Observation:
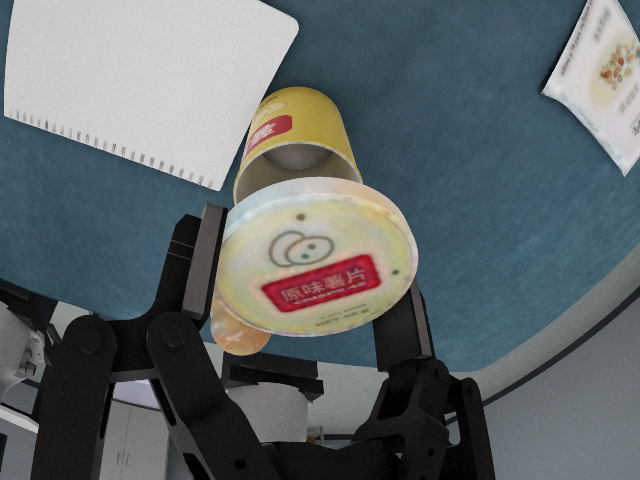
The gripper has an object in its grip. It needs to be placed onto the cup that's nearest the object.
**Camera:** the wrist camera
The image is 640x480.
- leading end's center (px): (312, 263)
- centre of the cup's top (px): (298, 199)
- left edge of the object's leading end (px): (213, 270)
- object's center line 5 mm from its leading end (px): (314, 274)
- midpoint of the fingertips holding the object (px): (311, 253)
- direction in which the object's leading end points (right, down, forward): [-0.10, -0.68, 0.73]
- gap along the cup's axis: 57.1 mm
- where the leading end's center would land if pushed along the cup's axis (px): (306, 174)
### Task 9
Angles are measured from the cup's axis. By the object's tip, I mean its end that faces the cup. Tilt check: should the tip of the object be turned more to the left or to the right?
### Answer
right
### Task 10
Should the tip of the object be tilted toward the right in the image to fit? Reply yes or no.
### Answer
yes
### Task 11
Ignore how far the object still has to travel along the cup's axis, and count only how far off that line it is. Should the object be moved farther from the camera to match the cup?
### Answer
Yes
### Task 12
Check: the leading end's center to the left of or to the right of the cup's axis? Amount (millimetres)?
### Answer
right, 4.5 mm
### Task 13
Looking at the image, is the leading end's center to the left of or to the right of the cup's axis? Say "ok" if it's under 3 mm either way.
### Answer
right
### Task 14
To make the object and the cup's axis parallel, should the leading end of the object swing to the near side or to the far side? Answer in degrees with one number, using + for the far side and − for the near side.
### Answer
-1.2
